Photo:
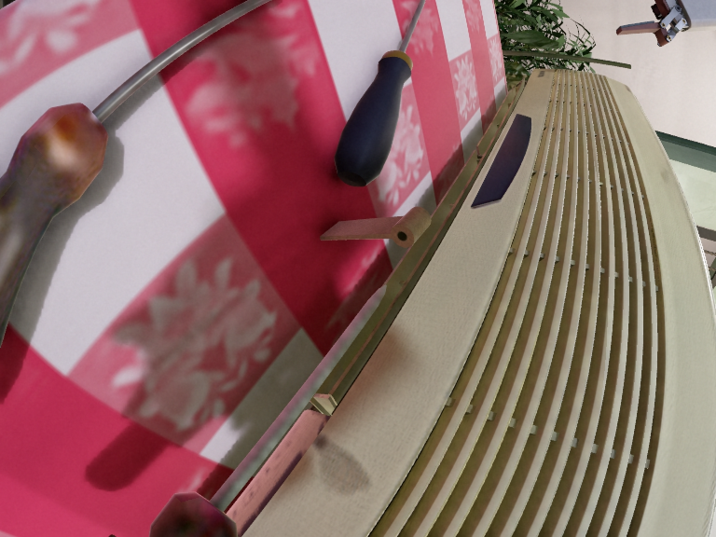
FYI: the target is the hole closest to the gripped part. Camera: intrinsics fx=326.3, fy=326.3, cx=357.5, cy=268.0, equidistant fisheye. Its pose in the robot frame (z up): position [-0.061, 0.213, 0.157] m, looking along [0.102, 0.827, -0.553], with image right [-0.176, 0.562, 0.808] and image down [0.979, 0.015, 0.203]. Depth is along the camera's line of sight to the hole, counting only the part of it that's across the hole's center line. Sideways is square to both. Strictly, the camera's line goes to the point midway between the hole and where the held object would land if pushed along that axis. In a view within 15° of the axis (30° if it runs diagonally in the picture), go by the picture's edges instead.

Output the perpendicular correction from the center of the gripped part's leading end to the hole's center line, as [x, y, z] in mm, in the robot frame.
[-5.4, -3.9, -6.5]

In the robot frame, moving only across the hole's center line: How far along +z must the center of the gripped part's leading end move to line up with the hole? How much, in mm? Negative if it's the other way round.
-6

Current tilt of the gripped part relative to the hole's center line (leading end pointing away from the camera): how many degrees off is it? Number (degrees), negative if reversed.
6

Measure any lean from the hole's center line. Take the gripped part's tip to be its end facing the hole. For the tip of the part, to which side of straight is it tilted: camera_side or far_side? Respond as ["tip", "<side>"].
["tip", "far_side"]

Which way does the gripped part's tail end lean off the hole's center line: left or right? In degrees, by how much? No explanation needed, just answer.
3° right

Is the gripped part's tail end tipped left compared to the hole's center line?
No

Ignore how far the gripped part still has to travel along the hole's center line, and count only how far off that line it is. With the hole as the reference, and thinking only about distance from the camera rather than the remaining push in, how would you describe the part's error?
Further from the camera than the target

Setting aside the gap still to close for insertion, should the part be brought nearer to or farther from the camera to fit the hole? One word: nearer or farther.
nearer

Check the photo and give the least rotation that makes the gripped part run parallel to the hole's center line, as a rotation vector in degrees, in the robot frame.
[5, 4, 3]

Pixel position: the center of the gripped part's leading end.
(386, 285)

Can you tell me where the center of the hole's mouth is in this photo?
(402, 236)

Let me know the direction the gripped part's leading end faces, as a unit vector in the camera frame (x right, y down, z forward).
[0.47, -0.53, 0.70]

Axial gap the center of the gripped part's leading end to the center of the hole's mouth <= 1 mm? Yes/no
No

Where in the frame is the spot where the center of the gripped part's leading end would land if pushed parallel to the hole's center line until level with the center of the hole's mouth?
(415, 250)
